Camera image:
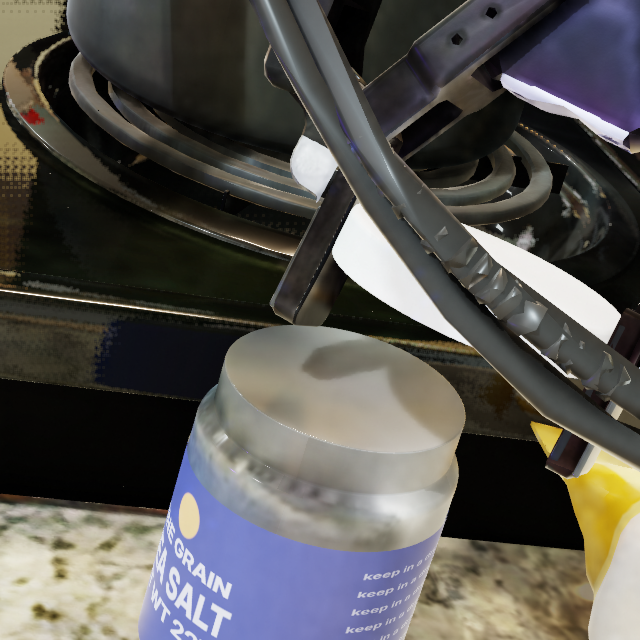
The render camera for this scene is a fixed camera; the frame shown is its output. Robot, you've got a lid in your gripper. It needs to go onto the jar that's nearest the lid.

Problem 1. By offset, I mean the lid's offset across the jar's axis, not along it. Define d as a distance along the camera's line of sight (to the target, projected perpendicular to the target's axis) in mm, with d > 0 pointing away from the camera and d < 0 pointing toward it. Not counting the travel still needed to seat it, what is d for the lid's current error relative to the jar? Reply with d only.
-9

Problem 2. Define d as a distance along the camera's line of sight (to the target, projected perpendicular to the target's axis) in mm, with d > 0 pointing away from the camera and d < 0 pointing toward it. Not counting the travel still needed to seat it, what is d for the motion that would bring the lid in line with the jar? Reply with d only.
9

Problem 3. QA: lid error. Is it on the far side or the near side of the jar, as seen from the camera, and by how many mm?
Near side, 9 mm

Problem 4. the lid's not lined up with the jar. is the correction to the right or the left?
to the left

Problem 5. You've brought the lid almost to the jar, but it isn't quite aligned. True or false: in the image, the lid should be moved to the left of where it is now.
True

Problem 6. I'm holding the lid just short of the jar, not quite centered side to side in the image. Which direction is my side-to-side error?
Rightward.

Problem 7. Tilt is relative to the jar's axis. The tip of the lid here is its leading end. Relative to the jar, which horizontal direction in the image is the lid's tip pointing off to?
Left

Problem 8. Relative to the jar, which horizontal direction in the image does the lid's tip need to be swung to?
Right

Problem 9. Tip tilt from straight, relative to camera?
10.0° toward the camera.

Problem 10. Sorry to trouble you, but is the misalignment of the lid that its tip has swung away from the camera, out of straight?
No

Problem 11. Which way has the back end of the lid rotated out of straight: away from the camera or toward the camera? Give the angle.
Away from the camera, 10.0°
